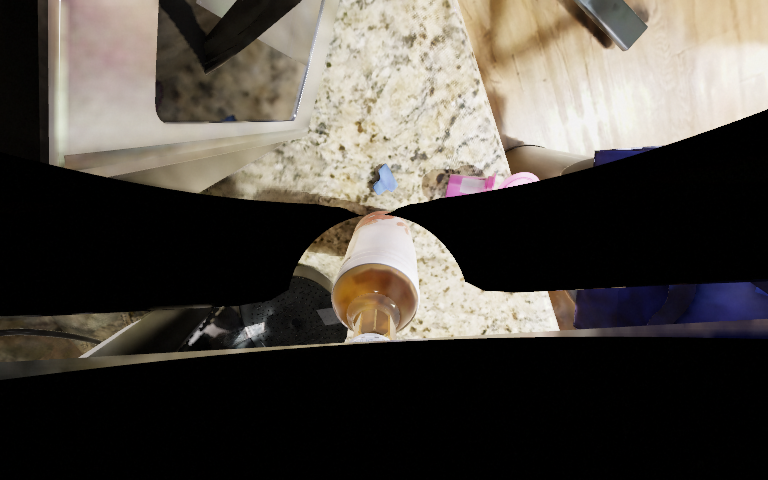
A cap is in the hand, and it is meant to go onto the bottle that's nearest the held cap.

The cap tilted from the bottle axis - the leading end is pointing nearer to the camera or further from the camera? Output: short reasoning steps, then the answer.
If it were straight, the cap would be seen about 39° from end-on
It's seen about 34° from end-on
Its back end leans 39 - 34 = 5° nearer to the camera, so its leading end points further from the camera
Final answer: Further
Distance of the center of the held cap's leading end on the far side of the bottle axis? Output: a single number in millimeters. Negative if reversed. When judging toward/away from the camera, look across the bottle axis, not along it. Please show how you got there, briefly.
Leading end at [371, 358], bottle at [373, 347]
Gap along the axis ≈ 15.5 mm
Pushed straight on, it lands at [373, 340]
Its miss has a component of 6.6 px nearer to the camera
Scale that way ≈ 1.45 px/mm
Offset = 6.6 / 1.45 = 4.6 mm
Final answer: -4.6
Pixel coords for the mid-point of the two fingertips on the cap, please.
[370, 359]
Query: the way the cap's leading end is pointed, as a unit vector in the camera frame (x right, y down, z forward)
[0.03, -0.26, 0.97]
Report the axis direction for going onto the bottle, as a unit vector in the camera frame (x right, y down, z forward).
[0.03, -0.33, 0.94]
